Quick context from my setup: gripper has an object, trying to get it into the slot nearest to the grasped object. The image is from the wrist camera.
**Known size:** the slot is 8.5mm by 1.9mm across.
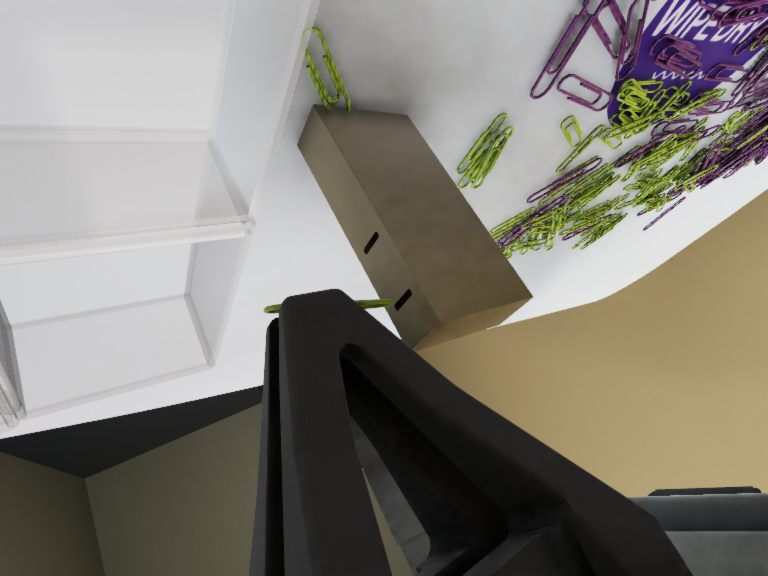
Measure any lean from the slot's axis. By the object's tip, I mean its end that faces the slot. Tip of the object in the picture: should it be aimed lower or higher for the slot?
higher
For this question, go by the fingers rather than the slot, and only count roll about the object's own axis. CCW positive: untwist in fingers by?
+21°
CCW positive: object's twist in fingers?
-21°
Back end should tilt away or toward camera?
toward
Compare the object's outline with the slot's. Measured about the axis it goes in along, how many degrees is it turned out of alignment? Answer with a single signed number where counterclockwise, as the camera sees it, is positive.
-22 degrees
